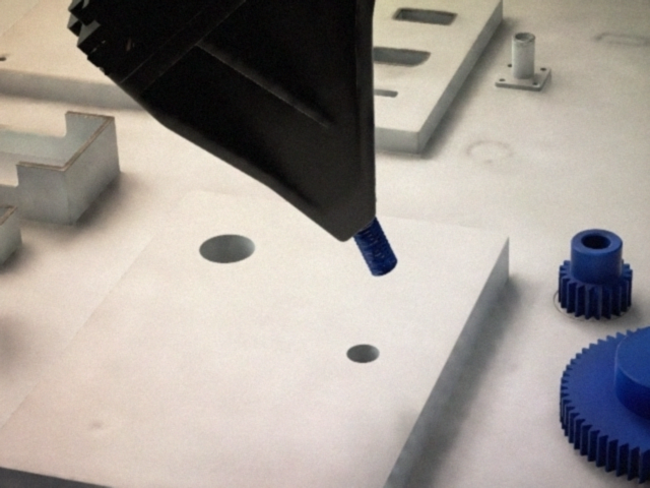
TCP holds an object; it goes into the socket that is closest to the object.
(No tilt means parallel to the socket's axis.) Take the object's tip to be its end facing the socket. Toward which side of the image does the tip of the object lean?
Right

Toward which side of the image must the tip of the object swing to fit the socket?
Left

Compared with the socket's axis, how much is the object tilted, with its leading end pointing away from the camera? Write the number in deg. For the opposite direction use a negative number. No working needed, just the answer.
0

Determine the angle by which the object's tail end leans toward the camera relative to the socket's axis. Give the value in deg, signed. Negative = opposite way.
0
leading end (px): (384, 267)
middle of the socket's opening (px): (363, 353)
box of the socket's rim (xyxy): [346, 344, 379, 362]
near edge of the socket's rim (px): (363, 362)
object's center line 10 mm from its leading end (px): (370, 238)
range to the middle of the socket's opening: 56.2 cm
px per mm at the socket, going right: 3.6
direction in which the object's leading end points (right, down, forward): [0.40, 0.78, 0.48]
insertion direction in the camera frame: [0.04, 0.86, 0.52]
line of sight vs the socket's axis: 56°
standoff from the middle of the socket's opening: 28.2 mm
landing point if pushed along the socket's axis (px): (386, 353)
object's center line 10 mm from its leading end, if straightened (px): (383, 235)
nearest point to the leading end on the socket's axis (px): (360, 266)
